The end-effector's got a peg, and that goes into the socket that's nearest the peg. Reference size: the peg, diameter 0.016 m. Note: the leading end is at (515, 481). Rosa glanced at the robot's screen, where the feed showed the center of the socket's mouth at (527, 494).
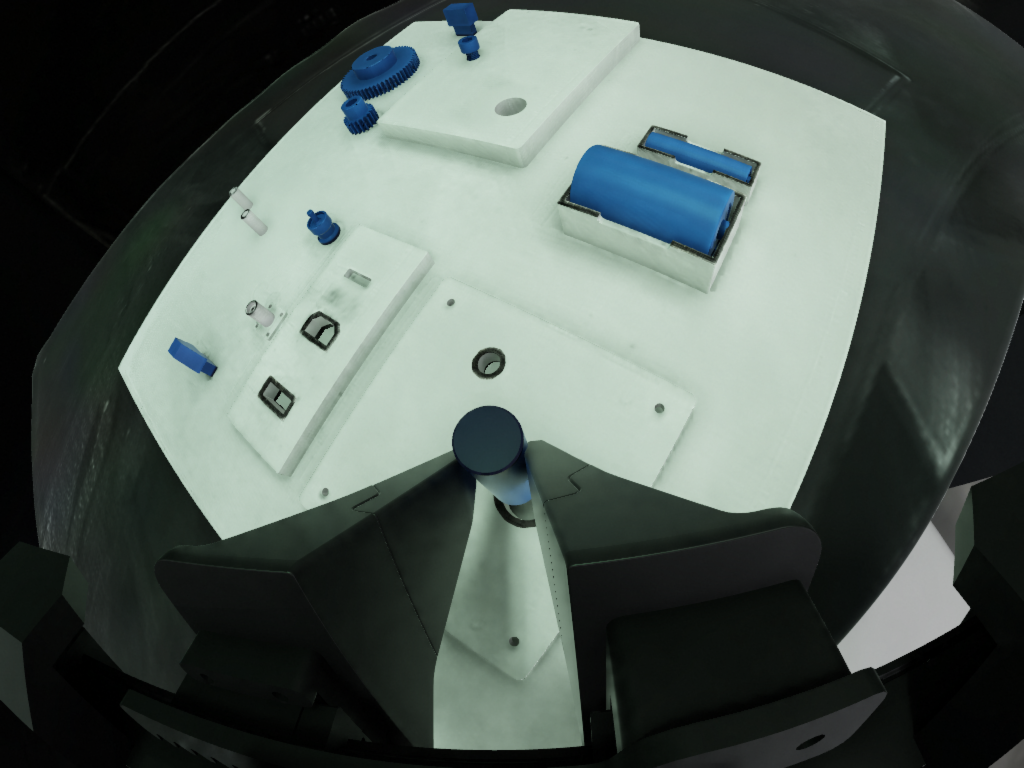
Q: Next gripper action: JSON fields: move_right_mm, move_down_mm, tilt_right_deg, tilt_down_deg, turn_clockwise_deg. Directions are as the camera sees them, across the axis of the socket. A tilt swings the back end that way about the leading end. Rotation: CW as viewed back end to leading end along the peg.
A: {"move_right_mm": 3.1, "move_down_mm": 4.0, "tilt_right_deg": -6, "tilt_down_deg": 3, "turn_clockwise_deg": 0}
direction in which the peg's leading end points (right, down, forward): [0.13, 0.39, 0.91]
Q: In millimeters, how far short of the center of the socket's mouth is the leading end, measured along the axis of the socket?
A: Hard to tell from nearly end-on: probably 0 to 11 mm. A look from the side would settle it.
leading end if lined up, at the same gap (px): (524, 493)
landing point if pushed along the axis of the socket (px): (518, 482)
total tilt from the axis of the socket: 6°
